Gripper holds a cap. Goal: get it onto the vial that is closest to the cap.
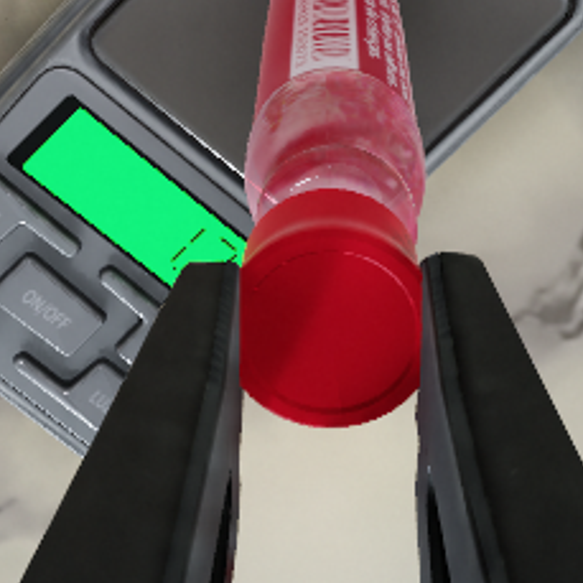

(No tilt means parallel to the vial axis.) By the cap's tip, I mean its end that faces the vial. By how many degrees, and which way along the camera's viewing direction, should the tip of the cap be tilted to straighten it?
4° toward the camera
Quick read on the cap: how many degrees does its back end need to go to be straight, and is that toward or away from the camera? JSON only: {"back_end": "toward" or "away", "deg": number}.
{"back_end": "away", "deg": 4}
